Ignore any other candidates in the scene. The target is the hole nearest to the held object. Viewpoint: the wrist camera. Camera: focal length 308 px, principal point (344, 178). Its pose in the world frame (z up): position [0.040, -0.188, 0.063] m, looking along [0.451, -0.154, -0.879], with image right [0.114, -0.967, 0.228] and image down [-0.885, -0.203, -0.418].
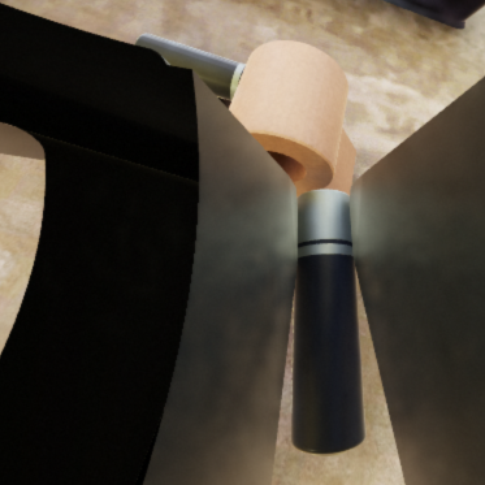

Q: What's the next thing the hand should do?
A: Swing the held object's rear end 11° left, pivoting on its leading end. Move the held object 13.2 mm left and 2.5 mm towards the camera. Then push it straight in.
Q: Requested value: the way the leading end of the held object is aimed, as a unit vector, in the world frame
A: [0.99, 0.16, -0.01]
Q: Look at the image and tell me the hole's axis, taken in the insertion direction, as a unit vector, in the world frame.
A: [1.00, -0.02, 0.00]
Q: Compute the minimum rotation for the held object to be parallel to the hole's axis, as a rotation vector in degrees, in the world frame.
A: [0, -1, -11]
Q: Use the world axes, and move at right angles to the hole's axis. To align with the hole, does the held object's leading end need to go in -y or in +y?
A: +y
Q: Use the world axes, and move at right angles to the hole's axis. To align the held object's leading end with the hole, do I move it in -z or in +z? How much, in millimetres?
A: +z, 2.3 mm
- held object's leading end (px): (323, 195)
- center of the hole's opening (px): (275, 167)
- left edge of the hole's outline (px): (243, 160)
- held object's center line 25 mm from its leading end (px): (325, 300)
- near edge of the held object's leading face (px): (328, 184)
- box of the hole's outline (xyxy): [243, 150, 306, 182]
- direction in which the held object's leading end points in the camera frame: [-0.05, -0.90, 0.43]
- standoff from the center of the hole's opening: 3.5 mm
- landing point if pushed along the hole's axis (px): (325, 183)
